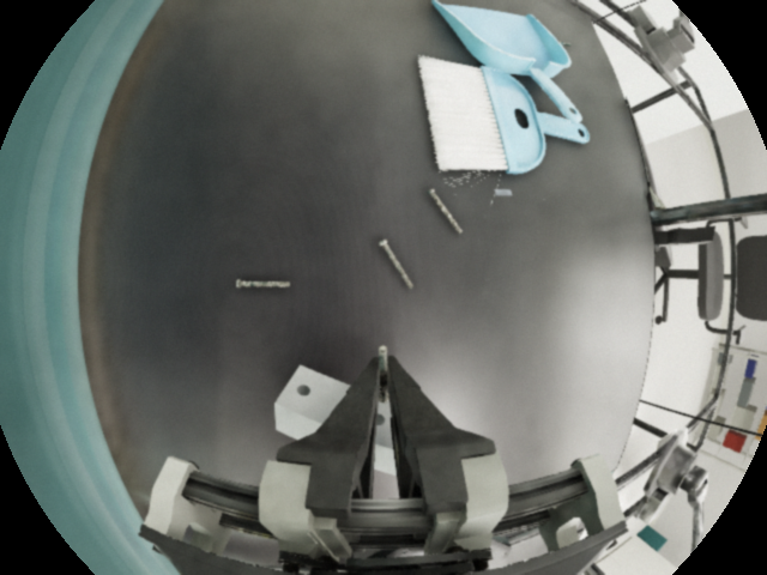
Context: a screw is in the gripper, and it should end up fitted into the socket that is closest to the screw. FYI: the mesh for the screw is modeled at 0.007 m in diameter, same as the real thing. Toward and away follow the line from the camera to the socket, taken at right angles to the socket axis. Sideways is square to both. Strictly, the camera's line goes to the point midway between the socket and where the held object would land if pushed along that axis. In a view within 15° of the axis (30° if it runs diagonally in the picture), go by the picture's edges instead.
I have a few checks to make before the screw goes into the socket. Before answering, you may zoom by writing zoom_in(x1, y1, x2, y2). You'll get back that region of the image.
zoom_in(310, 340, 430, 460)
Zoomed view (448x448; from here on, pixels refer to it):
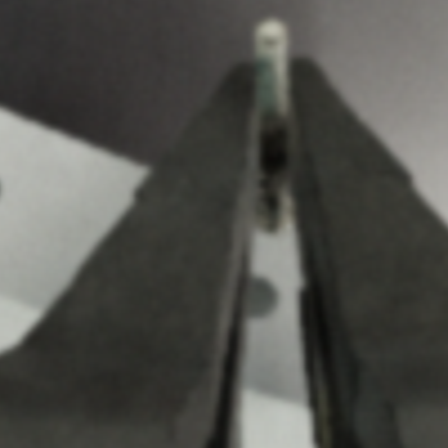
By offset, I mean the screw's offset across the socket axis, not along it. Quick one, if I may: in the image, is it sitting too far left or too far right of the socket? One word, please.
left
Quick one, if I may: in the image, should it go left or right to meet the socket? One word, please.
right
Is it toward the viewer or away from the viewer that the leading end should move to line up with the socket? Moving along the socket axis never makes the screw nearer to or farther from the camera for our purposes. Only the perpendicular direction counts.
Toward
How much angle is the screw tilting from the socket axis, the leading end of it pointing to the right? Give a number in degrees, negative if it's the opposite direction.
13.7
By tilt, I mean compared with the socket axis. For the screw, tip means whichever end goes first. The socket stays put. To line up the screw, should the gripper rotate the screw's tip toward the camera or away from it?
Rotate the tip 7.3° toward the camera.
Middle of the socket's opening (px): x=254, y=296
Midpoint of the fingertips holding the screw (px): x=272, y=119
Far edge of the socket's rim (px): x=263, y=277
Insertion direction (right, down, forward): [-0.25, 0.83, 0.50]
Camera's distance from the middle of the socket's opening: 17.3 cm
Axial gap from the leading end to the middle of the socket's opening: 15 mm
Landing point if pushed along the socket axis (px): x=250, y=273
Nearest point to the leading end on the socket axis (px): x=279, y=245
